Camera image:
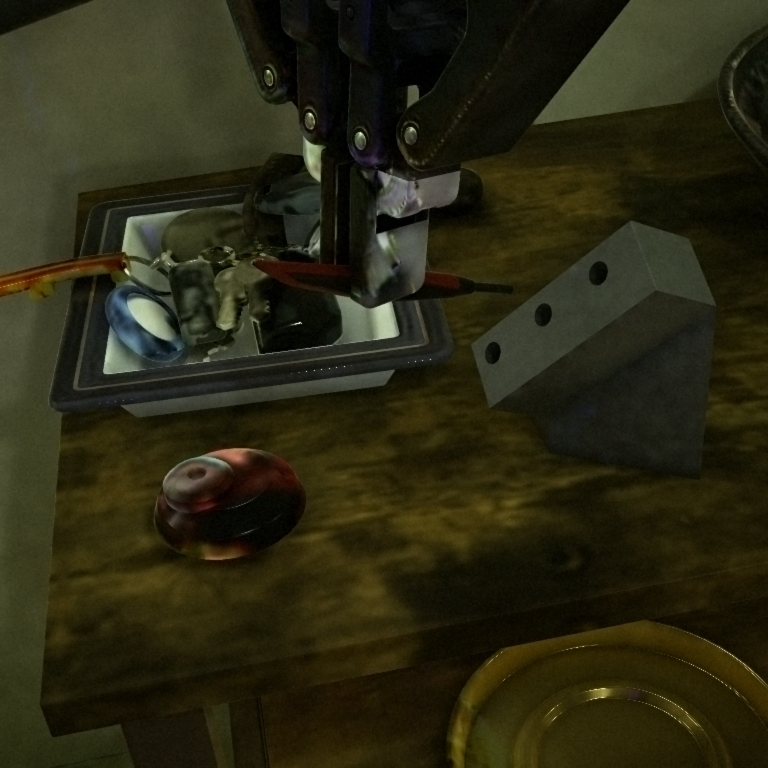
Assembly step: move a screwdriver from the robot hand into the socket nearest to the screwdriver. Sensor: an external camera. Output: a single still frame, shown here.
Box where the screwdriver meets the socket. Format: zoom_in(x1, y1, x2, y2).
zoom_in(420, 210, 610, 400)
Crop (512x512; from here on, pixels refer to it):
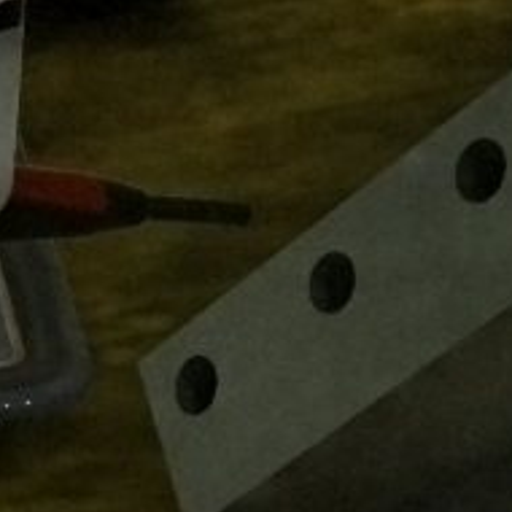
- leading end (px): (241, 214)
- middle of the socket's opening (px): (331, 282)
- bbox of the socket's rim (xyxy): [308, 251, 355, 313]
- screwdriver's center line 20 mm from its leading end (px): (112, 203)
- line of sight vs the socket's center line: 44.7 degrees
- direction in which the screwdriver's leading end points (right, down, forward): [0.75, 0.00, 0.66]
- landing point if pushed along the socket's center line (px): (369, 244)
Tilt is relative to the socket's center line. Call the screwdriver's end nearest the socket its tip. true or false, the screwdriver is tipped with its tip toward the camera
false
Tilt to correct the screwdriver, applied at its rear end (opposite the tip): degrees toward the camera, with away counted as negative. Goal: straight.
-4.3°
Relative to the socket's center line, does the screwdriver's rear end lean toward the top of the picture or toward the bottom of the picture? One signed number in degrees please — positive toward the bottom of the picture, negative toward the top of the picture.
5.7
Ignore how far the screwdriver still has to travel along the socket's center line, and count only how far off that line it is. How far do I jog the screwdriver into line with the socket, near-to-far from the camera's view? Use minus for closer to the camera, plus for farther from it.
+4.4 mm
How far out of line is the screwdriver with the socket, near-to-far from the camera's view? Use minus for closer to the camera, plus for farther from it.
-4.4 mm
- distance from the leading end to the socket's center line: 6.8 mm
